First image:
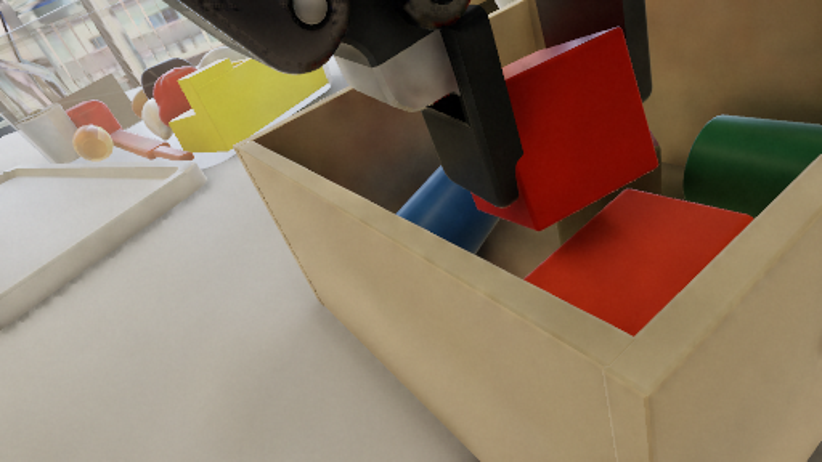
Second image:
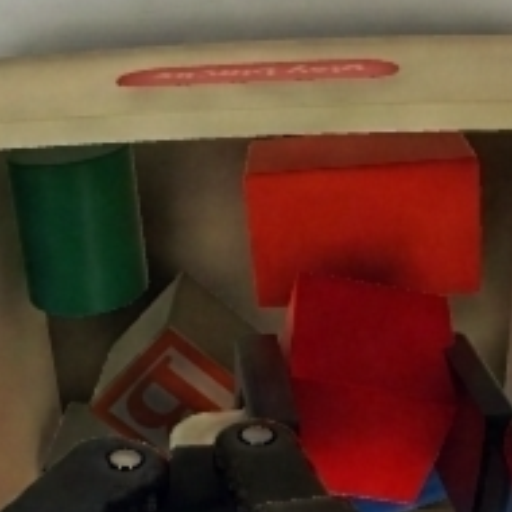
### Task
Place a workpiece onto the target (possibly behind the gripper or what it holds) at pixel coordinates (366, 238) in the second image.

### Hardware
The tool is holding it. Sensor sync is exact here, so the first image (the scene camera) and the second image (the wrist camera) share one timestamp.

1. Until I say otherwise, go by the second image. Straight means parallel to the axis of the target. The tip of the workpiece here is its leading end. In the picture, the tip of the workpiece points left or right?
right
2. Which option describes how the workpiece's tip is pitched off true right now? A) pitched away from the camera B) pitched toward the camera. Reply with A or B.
B
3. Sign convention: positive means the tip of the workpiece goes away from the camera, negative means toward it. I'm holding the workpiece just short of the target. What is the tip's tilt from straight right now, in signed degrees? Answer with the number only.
-14
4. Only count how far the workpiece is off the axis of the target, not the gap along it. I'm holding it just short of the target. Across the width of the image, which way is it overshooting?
To the left.
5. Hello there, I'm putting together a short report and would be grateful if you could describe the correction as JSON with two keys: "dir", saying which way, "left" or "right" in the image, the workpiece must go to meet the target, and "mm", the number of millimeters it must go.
{"dir": "right", "mm": 4.7}
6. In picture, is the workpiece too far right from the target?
No
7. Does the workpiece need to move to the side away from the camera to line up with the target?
No
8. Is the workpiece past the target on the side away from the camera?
Yes
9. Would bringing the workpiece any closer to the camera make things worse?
No
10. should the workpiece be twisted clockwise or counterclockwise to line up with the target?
counterclockwise
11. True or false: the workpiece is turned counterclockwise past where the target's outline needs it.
False
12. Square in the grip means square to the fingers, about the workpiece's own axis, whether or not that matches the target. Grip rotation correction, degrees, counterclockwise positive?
+6°
